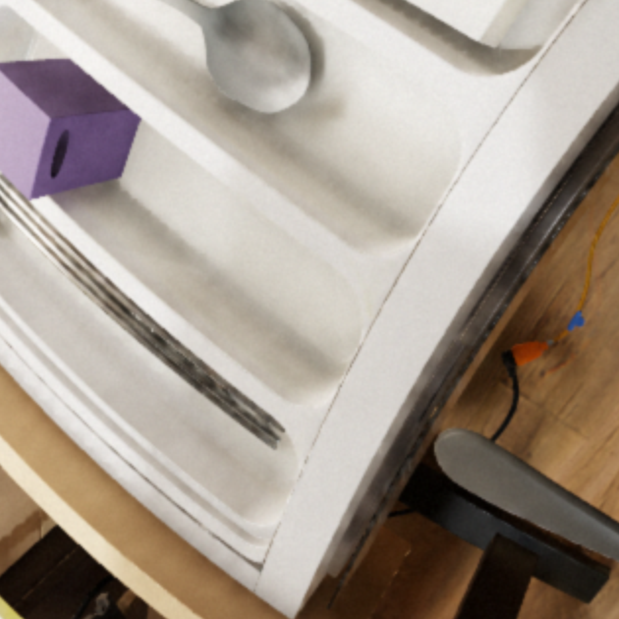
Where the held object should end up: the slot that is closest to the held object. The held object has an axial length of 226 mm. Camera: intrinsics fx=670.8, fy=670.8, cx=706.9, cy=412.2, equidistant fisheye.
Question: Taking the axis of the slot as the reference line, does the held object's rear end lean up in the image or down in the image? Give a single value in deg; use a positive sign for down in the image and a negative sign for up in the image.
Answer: -3
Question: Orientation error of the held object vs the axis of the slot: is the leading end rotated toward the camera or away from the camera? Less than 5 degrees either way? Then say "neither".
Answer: away
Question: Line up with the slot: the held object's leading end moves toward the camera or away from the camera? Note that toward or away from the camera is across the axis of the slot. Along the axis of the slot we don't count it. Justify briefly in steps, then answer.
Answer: Leading end at (436, 439), slot at (59, 154)
Gap along the axis ≈ 195.9 mm
Pushed straight in, it lands at (49, 133)
Its miss has a component of 21.3 px toward the camera
Scale that way ≈ 1.58 px/mm
Offset = 21.3 / 1.58 = 13.5 mm
=> away
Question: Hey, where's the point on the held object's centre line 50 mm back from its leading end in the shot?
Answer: (577, 521)
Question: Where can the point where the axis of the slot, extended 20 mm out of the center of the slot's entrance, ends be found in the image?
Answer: (85, 177)
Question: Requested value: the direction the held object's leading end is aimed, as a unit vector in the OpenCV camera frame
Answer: [-0.86, -0.50, -0.14]
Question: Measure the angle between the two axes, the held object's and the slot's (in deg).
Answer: 8 degrees
